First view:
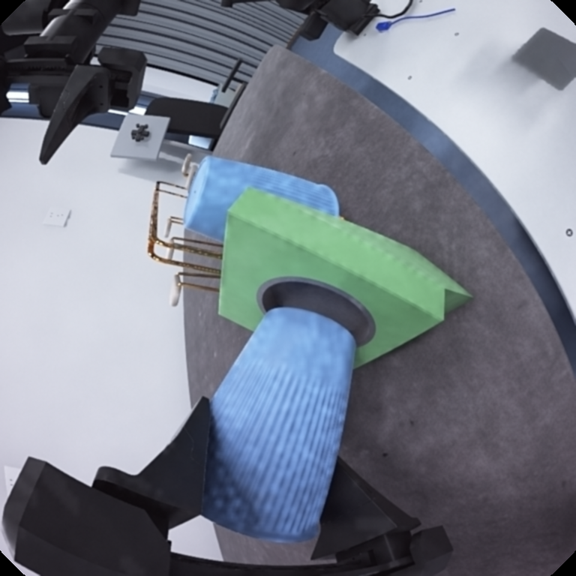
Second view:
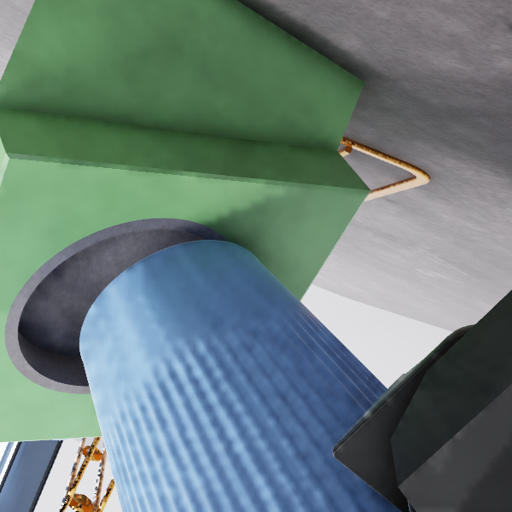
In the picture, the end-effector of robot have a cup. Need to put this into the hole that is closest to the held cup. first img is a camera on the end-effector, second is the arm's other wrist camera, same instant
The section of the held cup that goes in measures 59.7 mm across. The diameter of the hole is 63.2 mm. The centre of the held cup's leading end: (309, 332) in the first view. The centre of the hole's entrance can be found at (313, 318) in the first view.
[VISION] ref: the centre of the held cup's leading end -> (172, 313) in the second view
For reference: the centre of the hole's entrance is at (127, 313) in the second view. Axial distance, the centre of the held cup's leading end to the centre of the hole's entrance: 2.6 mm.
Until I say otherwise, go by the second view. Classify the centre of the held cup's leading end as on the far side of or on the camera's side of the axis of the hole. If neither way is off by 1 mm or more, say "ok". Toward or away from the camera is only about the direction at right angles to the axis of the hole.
far side

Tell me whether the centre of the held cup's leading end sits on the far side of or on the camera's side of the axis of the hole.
far side

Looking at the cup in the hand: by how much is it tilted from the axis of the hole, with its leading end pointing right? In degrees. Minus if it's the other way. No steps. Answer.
-3

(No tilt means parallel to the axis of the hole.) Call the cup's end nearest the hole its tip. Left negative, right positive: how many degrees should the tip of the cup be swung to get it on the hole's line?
3°
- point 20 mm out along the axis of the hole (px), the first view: (301, 349)
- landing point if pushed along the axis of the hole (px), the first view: (311, 328)
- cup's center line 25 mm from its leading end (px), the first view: (295, 370)
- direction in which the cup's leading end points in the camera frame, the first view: [0.35, -0.80, 0.50]
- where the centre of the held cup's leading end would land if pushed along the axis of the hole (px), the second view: (169, 306)

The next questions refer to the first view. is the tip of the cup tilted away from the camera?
no

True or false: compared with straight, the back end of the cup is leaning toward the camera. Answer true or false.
false

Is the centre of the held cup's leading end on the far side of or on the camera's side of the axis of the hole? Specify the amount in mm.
13 mm to the far side
